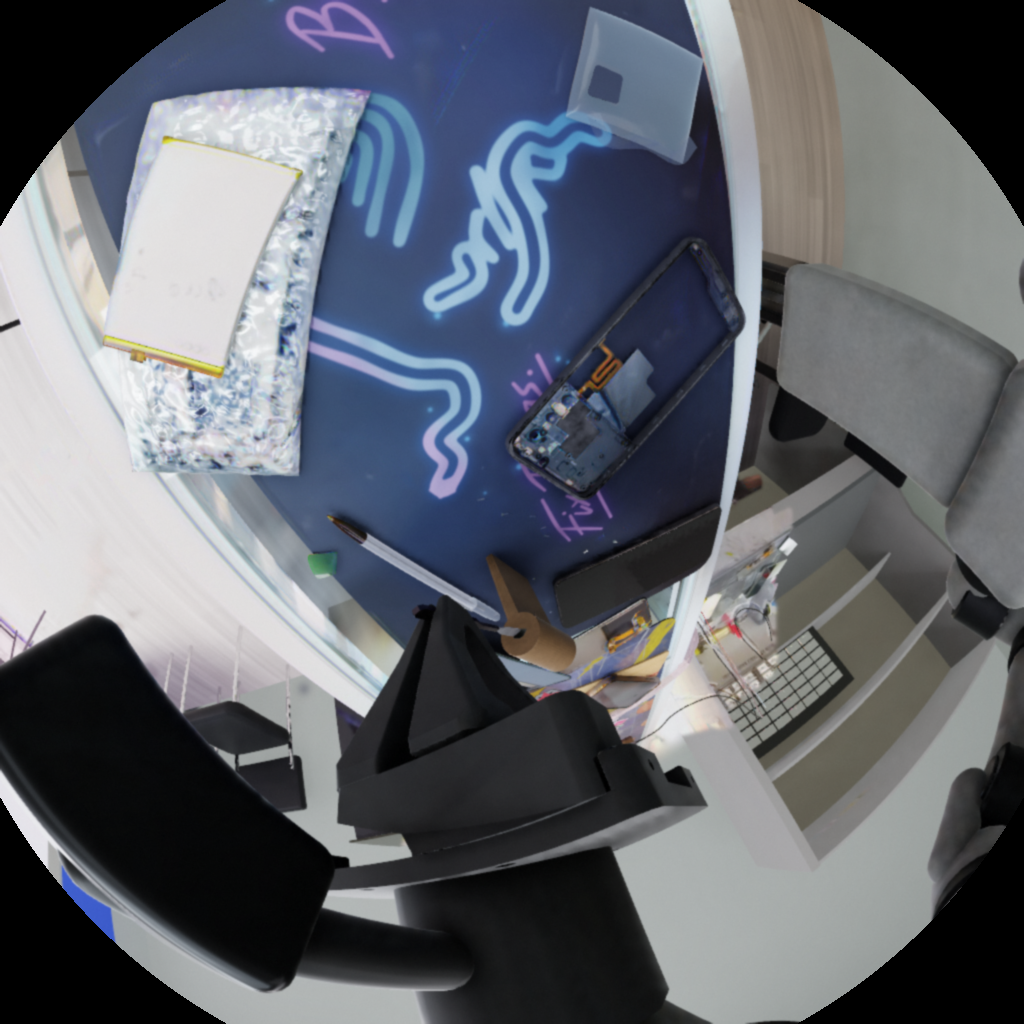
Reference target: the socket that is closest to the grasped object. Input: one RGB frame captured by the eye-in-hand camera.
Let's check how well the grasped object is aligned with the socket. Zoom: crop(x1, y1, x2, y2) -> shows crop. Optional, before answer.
crop(450, 560, 550, 660)
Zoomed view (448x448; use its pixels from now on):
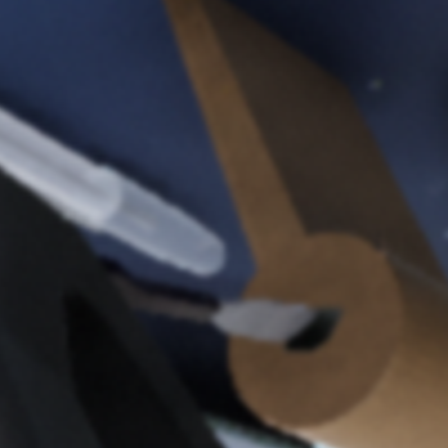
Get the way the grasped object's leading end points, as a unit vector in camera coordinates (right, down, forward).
[0.40, 0.35, 0.85]
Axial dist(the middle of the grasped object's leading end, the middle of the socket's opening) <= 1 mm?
No
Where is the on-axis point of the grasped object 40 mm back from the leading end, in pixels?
(145,294)
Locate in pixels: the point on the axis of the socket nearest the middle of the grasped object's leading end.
(270,308)
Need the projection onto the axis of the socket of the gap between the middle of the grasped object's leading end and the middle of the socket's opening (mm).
9.5 mm
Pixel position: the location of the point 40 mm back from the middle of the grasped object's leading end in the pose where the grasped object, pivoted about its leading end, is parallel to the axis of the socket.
(90,218)
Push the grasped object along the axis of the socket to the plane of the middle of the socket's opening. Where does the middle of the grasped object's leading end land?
(344,348)
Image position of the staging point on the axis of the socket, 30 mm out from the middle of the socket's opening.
(169,256)
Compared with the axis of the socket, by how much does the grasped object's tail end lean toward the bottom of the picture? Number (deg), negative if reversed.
6
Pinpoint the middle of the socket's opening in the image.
(312,329)
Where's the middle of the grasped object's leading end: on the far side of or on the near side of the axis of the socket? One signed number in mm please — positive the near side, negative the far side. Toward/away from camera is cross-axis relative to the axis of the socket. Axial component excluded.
5.7
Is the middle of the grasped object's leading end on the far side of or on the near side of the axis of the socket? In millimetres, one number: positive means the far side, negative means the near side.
-5.7
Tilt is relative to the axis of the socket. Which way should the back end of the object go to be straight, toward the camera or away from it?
Away from the camera, by 15°.
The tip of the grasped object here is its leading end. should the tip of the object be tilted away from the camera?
no
